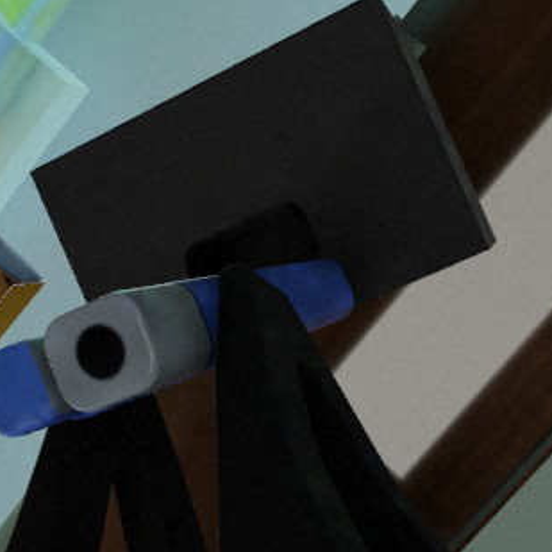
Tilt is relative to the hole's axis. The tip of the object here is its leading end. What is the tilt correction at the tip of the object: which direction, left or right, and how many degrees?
Left, 5°
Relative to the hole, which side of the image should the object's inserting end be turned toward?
Left
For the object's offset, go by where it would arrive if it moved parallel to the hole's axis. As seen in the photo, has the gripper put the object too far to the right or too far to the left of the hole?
It has put it too far to the right.
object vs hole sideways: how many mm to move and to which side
11 mm, left
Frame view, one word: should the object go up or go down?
up
